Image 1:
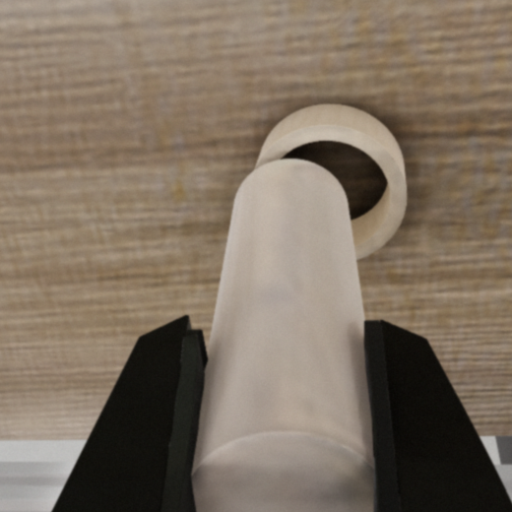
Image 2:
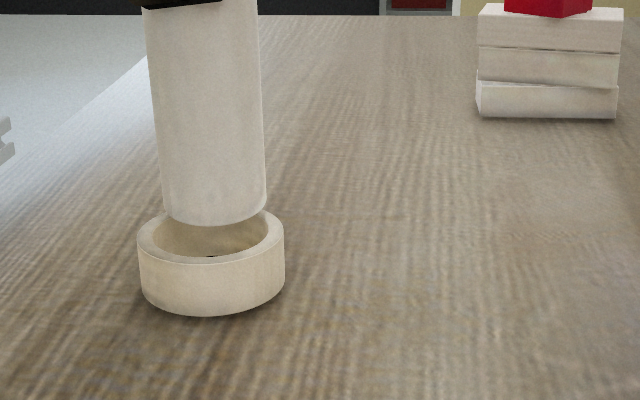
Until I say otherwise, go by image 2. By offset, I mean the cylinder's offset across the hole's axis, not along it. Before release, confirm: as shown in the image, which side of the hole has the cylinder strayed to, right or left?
Right
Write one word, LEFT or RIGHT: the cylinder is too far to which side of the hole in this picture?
RIGHT
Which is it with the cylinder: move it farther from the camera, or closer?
Move it closer to the camera, 9 mm.
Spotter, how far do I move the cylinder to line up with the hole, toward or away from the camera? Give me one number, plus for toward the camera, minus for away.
+9 mm
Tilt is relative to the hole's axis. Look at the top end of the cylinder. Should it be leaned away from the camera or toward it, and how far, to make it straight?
Away from the camera, 6 degrees
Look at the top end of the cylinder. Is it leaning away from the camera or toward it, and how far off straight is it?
Toward the camera, 6 degrees
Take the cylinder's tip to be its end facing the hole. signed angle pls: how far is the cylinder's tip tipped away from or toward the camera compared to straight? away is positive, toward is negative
+6°
